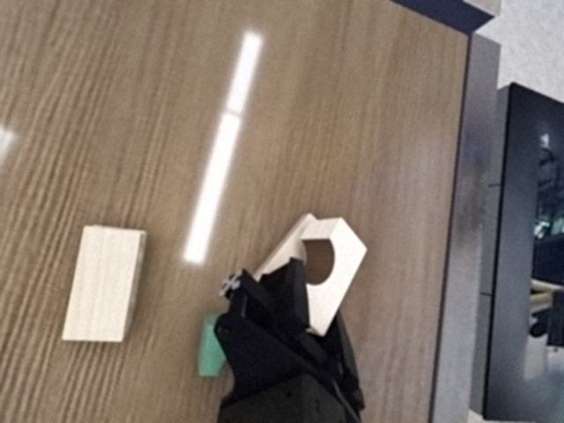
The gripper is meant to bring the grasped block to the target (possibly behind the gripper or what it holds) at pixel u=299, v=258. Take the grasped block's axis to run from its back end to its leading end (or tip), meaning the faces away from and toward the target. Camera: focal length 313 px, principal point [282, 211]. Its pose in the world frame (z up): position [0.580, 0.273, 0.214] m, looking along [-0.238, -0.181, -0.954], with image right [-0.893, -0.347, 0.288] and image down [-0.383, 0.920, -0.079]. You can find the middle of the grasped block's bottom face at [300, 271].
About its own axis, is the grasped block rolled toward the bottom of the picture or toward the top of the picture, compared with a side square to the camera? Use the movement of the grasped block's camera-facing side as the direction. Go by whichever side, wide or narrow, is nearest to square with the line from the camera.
Up

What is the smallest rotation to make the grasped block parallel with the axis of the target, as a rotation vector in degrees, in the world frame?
[-8, 17, 0]

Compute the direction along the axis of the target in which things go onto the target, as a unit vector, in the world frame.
[0.00, 0.00, -1.00]

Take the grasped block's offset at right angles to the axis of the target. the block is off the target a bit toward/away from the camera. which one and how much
toward, 1.7 mm

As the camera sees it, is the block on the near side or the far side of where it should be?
the near side

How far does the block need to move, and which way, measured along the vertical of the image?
7.9 mm toward the top

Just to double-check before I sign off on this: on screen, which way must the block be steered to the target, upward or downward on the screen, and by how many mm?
Upward, 7.9 mm

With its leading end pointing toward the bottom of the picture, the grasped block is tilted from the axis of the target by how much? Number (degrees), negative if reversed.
+6.1

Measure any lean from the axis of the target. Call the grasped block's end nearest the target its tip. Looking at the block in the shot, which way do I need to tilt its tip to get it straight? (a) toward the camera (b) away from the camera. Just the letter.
b

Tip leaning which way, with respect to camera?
Toward the camera.

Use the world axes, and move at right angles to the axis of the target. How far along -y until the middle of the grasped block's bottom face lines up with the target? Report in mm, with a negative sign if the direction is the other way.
+8.1

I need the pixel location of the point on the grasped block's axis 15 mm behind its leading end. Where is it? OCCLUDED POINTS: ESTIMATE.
[316, 273]

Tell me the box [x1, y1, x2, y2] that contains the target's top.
[255, 212, 338, 306]

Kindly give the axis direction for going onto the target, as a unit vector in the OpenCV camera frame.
[-0.29, 0.08, 0.95]

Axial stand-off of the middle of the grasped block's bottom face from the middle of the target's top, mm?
12.9 mm

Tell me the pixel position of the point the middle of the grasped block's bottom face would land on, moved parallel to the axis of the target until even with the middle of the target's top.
[293, 269]

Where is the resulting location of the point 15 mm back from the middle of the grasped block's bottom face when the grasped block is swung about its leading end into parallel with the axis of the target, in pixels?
[309, 274]
